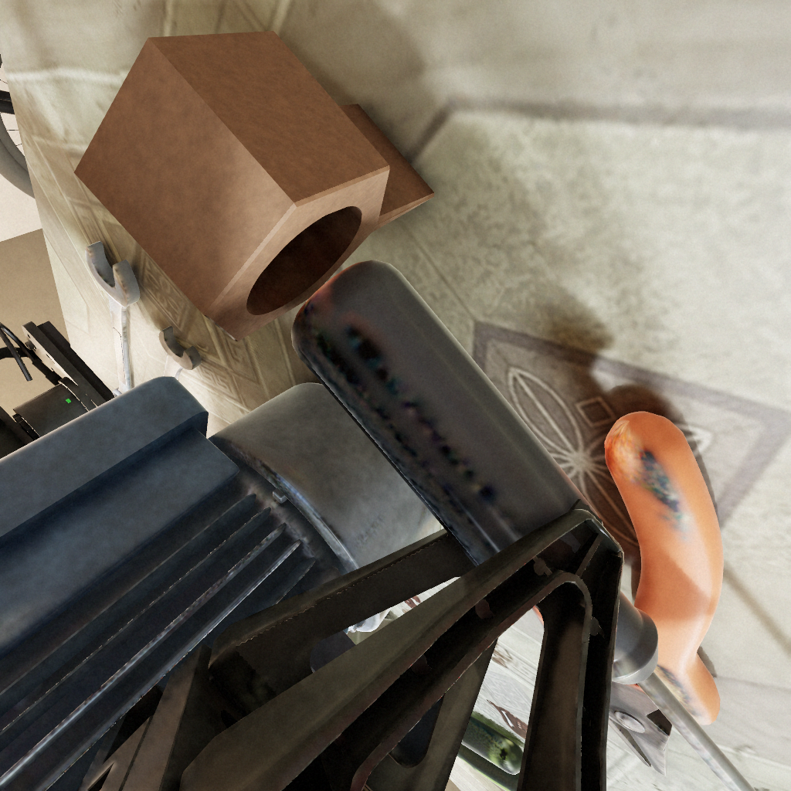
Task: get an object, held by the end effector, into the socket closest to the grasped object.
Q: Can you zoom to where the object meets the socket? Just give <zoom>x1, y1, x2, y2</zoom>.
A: <zoom>90, 170, 520, 600</zoom>
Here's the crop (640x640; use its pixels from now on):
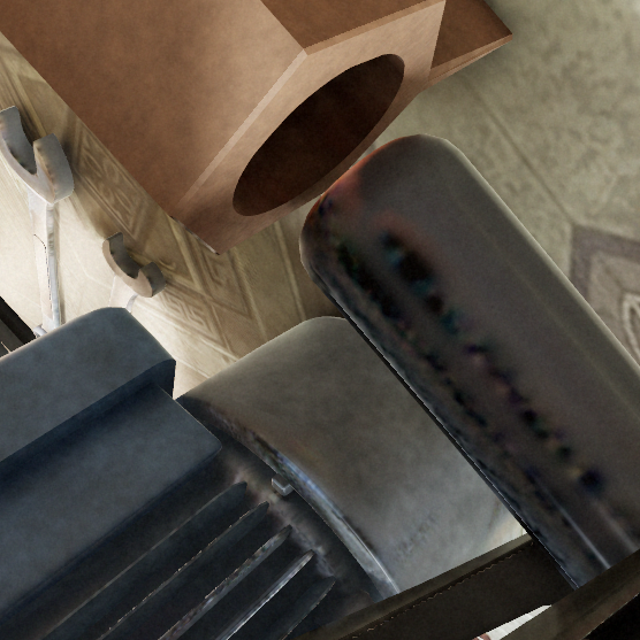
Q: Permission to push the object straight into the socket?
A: Not yet. Shift the object 5 mm toward the camera. Then push it straight in.
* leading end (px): (356, 180)
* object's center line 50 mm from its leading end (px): (571, 440)
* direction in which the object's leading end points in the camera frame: [-0.64, -0.77, -0.05]
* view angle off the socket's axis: 73.4°
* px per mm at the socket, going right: 7.3
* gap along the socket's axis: 6 mm
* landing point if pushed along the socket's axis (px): (328, 148)
